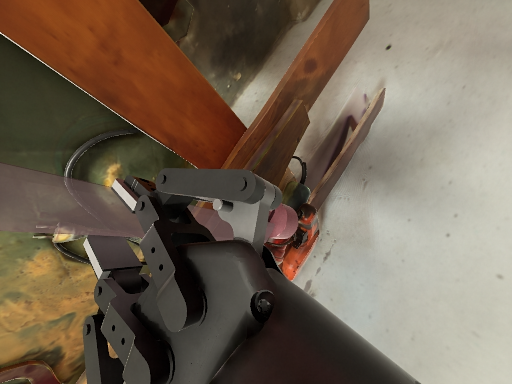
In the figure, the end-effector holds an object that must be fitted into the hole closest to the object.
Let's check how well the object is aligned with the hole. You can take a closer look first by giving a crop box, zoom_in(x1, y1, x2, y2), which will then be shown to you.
zoom_in(200, 180, 300, 280)
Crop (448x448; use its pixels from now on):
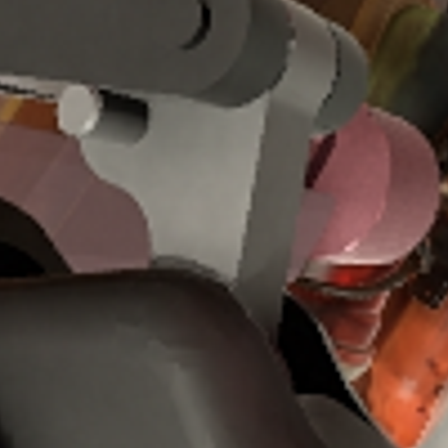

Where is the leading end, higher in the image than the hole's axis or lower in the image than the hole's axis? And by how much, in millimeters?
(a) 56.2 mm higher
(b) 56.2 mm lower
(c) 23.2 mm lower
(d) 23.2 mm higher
c

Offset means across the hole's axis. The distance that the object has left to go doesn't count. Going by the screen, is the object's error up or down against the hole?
The error is down on the screen.

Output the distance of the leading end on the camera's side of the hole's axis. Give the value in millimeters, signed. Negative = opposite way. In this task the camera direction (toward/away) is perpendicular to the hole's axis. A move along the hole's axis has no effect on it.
+6.0

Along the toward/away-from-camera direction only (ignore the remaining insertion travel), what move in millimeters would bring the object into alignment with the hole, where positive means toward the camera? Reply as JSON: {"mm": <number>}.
{"mm": -6.0}
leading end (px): (314, 241)
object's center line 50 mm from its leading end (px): (236, 230)
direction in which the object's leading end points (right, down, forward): [0.54, 0.23, 0.81]

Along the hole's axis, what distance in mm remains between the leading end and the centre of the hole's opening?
Unclear from this far: about 0 to 24 mm. A closer look would help.
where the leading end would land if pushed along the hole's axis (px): (315, 241)
